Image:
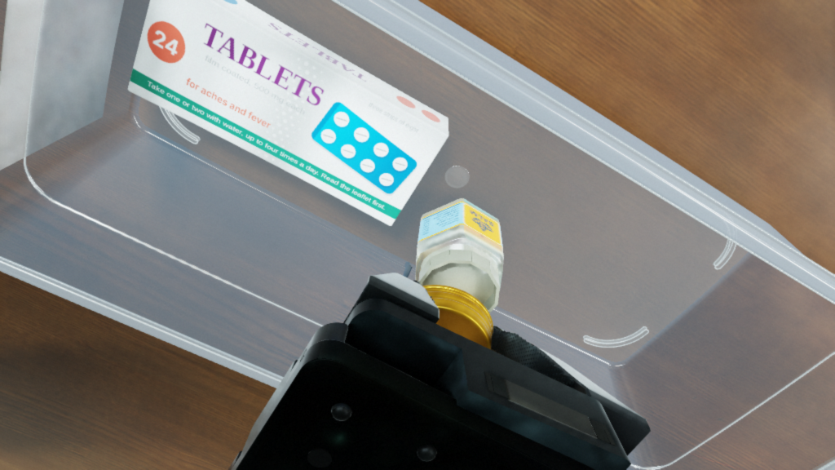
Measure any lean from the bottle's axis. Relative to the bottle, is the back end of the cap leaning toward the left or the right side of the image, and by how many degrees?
Toward the left side, 4.8 degrees

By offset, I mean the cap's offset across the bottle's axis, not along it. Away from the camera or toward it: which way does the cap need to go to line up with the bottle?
away

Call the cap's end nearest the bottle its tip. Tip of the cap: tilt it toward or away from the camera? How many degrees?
Away, 3.9°

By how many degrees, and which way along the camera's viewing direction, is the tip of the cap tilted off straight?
3.9° toward the camera

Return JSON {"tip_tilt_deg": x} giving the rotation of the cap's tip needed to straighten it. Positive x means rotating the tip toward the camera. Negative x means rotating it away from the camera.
{"tip_tilt_deg": -3.9}

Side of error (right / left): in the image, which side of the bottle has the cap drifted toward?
Left

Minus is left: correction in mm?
6.9 mm
